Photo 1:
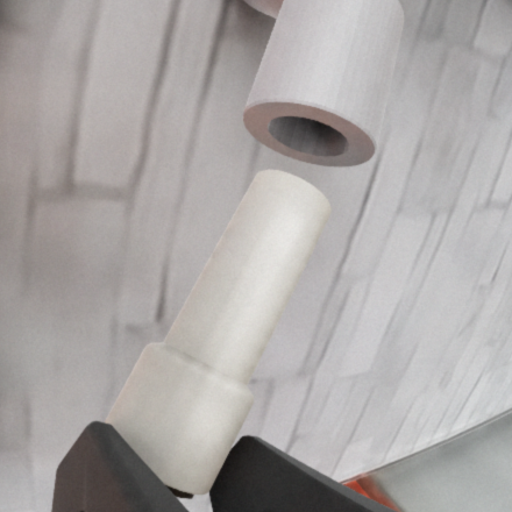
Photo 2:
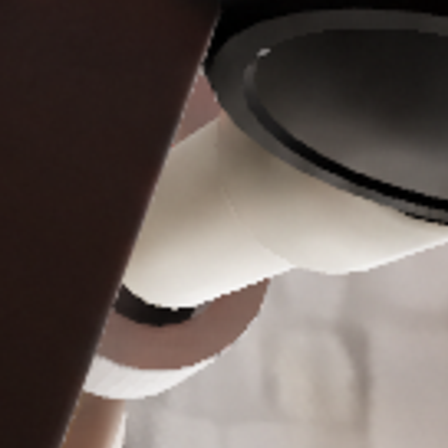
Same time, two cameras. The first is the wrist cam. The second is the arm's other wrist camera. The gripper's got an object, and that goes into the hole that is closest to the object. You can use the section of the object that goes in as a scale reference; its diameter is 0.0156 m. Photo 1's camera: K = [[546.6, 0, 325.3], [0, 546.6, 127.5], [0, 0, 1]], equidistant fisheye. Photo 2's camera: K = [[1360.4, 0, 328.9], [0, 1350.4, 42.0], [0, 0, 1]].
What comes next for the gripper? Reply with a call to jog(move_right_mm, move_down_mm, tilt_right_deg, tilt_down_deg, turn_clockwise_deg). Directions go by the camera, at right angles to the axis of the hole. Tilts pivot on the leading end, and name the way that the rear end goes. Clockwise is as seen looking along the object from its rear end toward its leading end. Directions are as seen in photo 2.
jog(0.3, -0.1, -12, 0, 0)
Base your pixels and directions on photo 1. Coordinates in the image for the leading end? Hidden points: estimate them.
[294, 192]
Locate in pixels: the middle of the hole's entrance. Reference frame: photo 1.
[308, 137]
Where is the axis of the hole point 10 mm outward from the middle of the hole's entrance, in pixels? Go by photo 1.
[294, 184]
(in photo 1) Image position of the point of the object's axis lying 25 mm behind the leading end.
[232, 310]
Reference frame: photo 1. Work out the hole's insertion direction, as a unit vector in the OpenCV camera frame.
[0.24, -0.87, 0.43]
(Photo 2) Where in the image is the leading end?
[171, 235]
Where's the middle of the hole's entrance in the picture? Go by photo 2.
[159, 255]
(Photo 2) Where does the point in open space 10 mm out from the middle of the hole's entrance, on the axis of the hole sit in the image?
[172, 238]
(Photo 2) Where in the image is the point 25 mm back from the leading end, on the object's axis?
[265, 186]
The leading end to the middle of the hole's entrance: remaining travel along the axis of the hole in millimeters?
11.7 mm
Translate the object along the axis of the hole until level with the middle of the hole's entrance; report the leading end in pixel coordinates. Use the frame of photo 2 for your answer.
[156, 255]
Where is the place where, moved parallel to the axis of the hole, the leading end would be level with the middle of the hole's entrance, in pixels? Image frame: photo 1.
[309, 138]
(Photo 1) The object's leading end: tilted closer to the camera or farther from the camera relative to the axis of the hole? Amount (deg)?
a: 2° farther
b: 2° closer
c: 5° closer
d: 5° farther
d
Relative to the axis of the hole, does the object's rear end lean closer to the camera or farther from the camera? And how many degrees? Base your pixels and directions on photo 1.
5° closer
